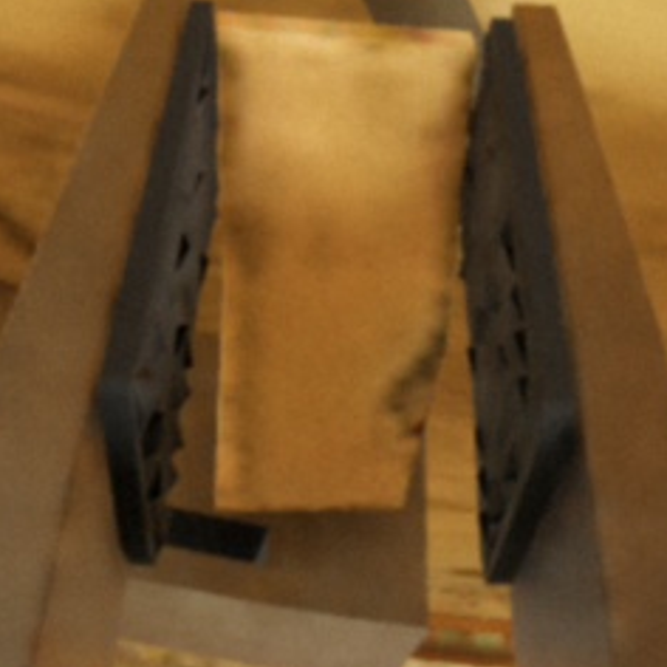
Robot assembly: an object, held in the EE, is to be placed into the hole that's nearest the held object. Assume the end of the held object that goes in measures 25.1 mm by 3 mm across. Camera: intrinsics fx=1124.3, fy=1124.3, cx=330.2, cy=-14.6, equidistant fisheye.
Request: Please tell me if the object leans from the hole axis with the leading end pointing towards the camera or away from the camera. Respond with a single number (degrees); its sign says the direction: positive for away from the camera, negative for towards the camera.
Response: 3
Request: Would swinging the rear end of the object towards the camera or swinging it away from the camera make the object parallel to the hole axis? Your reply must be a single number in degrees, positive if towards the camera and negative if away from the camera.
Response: -3
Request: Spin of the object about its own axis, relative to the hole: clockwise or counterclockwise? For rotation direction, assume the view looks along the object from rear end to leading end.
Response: Counterclockwise
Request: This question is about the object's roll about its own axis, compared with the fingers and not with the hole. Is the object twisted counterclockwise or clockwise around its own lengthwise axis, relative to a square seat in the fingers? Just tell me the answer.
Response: Counterclockwise
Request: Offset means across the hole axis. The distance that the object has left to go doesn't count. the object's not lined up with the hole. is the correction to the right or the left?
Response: to the left
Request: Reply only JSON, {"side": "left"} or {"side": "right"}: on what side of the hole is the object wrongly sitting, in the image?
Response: {"side": "right"}
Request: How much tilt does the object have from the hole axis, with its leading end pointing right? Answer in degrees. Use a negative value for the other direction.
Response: 11
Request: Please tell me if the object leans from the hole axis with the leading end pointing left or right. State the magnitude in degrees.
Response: Right, 11°
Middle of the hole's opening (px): [166, 525]
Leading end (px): [309, 504]
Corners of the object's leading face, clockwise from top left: [215, 496], [399, 491], [402, 509], [215, 514]
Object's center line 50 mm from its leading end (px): [336, 234]
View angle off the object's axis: 33°
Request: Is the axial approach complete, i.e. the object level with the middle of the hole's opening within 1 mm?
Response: No
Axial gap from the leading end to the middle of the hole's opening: 12.4 mm
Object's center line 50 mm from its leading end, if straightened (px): [428, 240]
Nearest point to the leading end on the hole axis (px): [181, 477]
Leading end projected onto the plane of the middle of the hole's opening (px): [287, 550]
